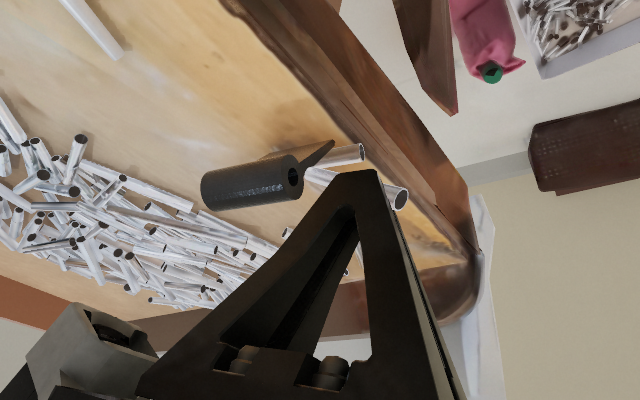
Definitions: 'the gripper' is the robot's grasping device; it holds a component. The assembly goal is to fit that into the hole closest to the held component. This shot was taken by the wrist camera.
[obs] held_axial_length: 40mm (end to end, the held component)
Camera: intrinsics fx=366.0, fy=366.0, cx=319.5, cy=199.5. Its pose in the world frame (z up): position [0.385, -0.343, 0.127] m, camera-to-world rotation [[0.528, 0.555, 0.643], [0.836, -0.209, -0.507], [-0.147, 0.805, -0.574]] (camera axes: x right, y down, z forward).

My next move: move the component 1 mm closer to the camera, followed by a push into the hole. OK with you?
Not yet. That move goes the wrong way. Swing the component's rear end 19° up in the image and 21° farther from the camera, pivoting on its leading end. Shift the component 1 mm farther from the camera. Then push it straight in.
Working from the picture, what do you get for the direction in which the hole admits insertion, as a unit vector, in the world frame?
[-0.13, -0.99, 0.00]
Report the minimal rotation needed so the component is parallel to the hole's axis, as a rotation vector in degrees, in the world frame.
[-28, 4, -2]
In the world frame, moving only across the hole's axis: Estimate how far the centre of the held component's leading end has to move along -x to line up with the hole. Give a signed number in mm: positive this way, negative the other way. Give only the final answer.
0
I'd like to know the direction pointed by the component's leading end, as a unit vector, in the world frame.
[-0.09, -0.88, -0.47]
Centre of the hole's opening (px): [293, 177]
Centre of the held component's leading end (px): [310, 173]
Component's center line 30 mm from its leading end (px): [375, 192]
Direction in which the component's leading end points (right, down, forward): [-0.71, -0.25, 0.65]
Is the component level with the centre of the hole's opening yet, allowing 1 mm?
No
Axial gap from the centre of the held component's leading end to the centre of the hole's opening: 8 mm
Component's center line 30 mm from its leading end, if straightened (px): [388, 159]
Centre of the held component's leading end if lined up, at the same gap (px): [310, 173]
